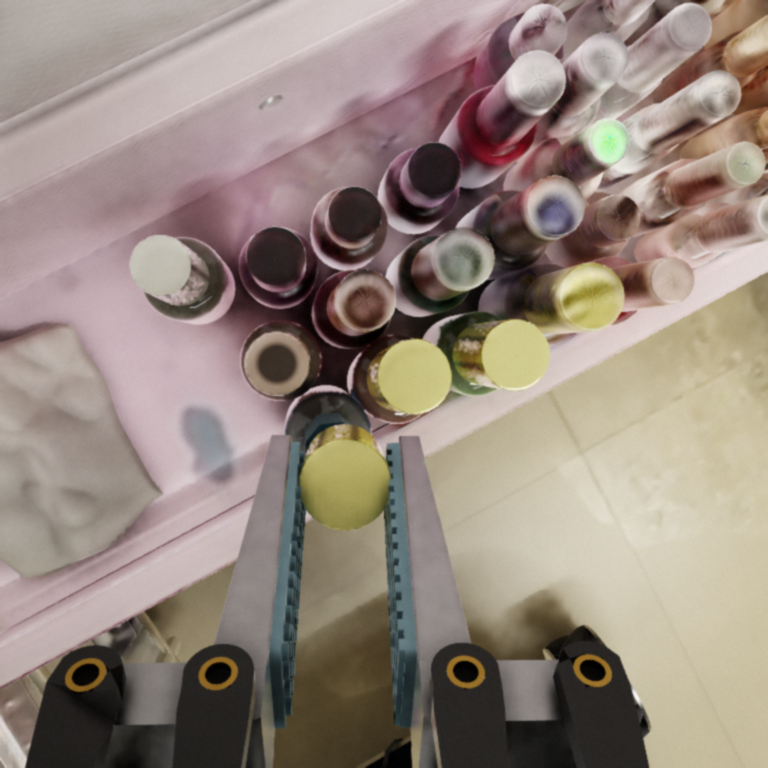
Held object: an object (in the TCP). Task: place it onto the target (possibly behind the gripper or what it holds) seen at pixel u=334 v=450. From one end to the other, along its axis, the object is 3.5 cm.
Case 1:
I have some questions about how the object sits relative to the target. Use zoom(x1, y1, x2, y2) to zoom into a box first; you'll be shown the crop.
zoom(290, 410, 410, 530)
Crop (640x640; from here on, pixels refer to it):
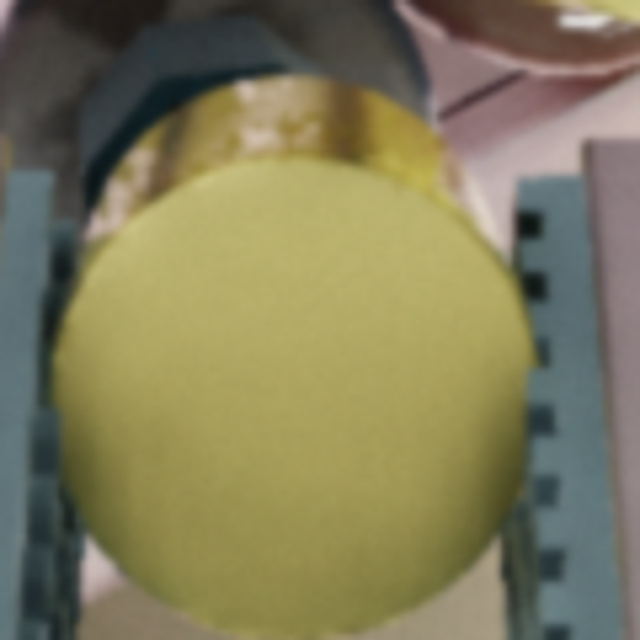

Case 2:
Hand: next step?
Tilt the object's rear end 3° to the right, pivoting on its leading end. Move the object 2 mm to the left and 2 mm toward the top of the picture. Then guide it straight on.
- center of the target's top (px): (234, 217)
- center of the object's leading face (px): (291, 284)
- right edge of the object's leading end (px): (500, 282)
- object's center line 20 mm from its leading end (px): (293, 345)
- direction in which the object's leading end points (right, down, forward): [-0.06, -0.03, 1.00]
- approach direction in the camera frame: [-0.11, -0.05, 0.99]
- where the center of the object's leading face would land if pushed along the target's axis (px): (281, 260)
